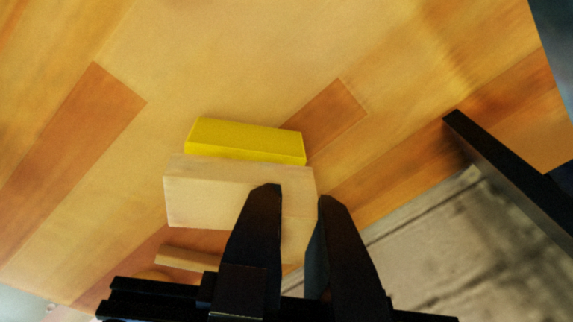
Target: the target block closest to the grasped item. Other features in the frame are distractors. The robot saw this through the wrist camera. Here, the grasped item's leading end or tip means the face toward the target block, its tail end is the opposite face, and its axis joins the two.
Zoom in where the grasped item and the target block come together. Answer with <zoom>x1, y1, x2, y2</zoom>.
<zoom>140, 30, 390, 280</zoom>
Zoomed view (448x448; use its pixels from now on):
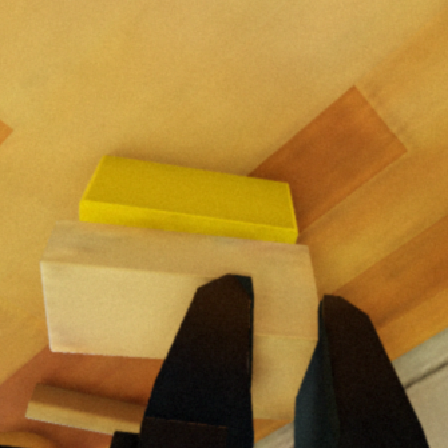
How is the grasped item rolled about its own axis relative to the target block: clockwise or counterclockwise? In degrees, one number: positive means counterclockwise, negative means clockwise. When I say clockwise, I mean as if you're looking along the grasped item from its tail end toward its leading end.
1
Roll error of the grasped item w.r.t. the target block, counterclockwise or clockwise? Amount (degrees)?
1° counterclockwise
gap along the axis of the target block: 18.4 mm
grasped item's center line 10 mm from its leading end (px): (179, 306)
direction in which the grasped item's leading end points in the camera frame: [-0.05, -0.63, 0.78]
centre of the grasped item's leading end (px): (182, 276)
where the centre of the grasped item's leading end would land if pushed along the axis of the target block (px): (188, 235)
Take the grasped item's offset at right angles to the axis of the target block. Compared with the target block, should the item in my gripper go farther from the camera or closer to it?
It should go farther from the camera.
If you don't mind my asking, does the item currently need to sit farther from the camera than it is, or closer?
farther
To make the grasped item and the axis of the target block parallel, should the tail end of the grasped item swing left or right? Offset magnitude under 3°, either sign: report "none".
none
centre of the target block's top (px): (186, 258)
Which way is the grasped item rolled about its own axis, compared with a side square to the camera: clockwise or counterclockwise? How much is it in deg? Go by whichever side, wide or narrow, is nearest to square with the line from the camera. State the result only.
1° clockwise
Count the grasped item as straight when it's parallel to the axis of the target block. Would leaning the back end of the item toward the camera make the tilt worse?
No
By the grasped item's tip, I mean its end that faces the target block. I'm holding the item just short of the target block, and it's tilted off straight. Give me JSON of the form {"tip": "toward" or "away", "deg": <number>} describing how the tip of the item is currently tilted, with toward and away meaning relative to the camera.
{"tip": "toward", "deg": 5}
